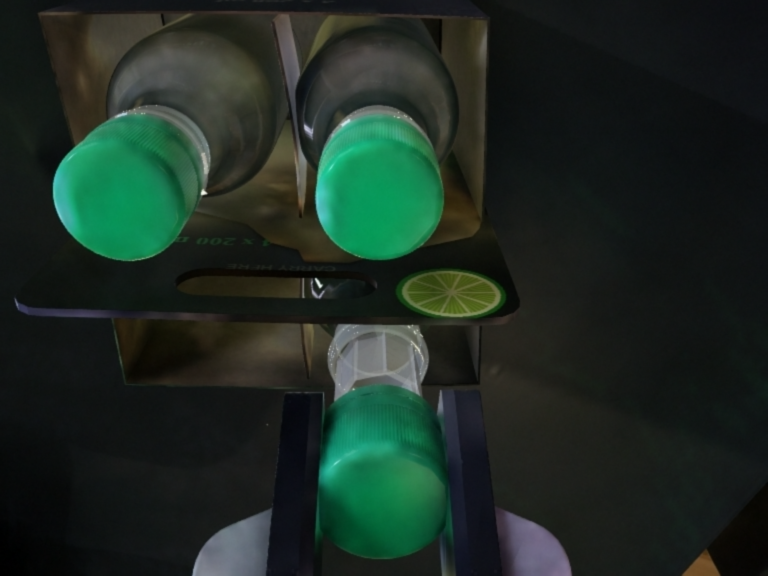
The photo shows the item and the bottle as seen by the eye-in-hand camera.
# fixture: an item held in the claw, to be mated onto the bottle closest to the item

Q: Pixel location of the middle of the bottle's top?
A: (379, 406)

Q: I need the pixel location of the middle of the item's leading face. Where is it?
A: (379, 438)

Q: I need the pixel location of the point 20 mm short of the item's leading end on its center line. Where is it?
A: (383, 503)

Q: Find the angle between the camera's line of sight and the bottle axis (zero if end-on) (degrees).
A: 37 deg

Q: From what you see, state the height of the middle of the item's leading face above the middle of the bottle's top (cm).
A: 2.09 cm

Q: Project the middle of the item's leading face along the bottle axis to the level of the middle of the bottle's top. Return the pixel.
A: (378, 378)

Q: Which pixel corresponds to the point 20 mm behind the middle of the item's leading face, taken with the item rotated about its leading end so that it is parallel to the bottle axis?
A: (381, 510)

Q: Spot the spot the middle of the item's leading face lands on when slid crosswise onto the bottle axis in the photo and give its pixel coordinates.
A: (380, 467)

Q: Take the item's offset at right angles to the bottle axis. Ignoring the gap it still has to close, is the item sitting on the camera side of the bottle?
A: Yes

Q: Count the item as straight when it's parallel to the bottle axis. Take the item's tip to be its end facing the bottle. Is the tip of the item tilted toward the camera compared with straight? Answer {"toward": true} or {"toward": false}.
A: {"toward": false}

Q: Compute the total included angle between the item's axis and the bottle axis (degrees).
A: 5 deg
